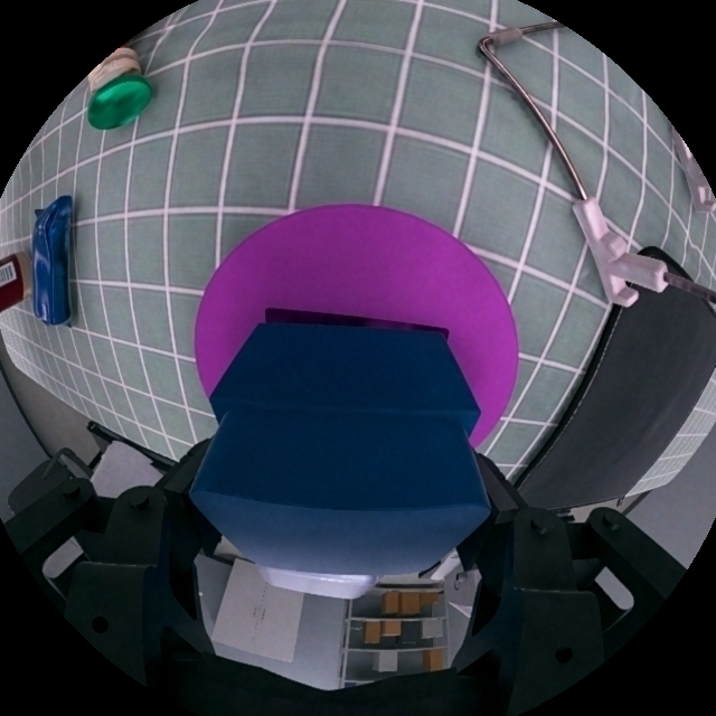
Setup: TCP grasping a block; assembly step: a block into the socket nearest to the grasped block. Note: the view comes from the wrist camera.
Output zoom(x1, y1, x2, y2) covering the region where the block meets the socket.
zoom(150, 190, 580, 620)
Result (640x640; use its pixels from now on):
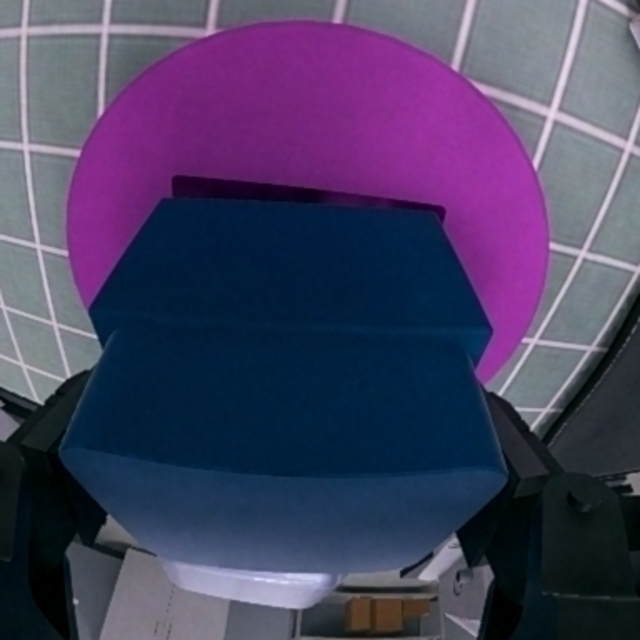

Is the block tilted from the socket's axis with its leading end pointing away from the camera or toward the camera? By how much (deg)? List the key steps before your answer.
Leading end at (292, 311)
50 mm back along its center line: (282, 493)
If it were straight, that would be at (263, 484)
The difference has a component of 7.3 px away from the camera
At about 2.36 px/mm, that's 7.3 / 2.36 = 3.1 mm
Its tail end leans asin(3.1 / 50) = 4° that way, so its leading end points toward the camera
Final answer: 4° toward

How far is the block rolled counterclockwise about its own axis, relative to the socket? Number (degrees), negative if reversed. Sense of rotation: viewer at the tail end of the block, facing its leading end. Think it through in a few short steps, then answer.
Across its leading end, its midline runs from (175, 303) to (410, 315)
Matched to the socket, that would run from (175, 299) to (409, 318)
So it's rolled about 2° counterclockwise
Final answer: 2

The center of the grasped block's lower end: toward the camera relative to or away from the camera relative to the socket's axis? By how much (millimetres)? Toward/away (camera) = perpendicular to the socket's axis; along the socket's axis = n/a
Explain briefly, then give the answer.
Leading end at (292, 311), socket at (296, 303)
Gap along the axis ≈ 4.6 mm
Pushed straight in, it lands at (294, 300)
Its miss has a component of 2.9 px toward the camera
Scale that way ≈ 2.92 px/mm
Offset = 2.9 / 2.92 = 1.0 mm
Final answer: 1.0 mm toward

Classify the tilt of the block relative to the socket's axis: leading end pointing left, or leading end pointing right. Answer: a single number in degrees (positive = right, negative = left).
-4

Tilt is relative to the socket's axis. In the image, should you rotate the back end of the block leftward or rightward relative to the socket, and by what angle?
Leftward, 4°
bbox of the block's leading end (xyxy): [158, 196, 437, 387]
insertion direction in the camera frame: [0.07, -0.49, 0.87]
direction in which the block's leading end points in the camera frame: [0.01, -0.55, 0.84]
